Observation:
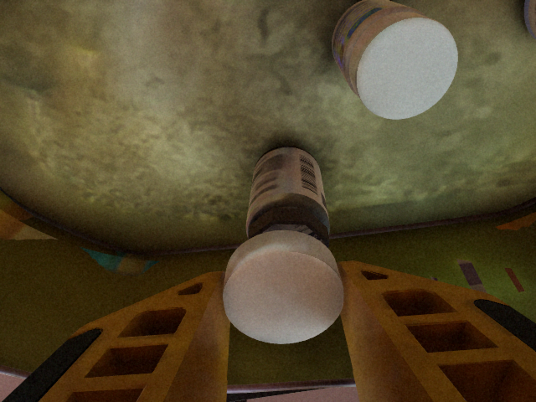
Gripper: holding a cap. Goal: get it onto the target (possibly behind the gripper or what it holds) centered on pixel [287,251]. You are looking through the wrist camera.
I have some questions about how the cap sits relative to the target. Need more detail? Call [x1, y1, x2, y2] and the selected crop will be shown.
[180, 170, 350, 340]
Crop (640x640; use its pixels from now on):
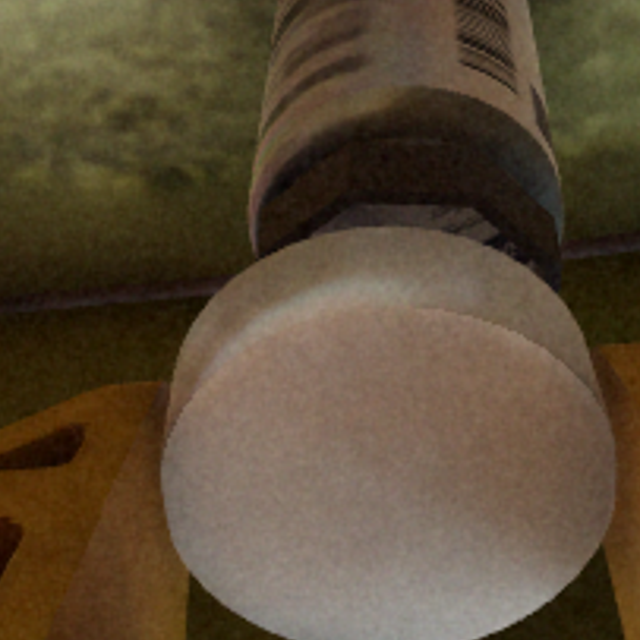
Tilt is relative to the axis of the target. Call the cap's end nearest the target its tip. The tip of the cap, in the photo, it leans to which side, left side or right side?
left
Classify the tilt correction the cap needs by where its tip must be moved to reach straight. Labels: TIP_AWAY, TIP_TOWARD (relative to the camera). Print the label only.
TIP_TOWARD
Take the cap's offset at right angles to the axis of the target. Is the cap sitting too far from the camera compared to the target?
No
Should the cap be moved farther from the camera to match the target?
Yes
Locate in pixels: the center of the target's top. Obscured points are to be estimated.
(405, 308)
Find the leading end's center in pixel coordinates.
(382, 401)
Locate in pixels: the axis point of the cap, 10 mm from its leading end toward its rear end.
(389, 492)
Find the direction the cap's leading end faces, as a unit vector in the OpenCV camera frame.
[-0.01, -0.46, 0.89]
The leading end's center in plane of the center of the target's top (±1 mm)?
No
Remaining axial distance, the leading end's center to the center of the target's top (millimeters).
11.4 mm
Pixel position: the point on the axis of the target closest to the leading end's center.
(407, 408)
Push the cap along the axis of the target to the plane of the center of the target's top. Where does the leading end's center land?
(383, 301)
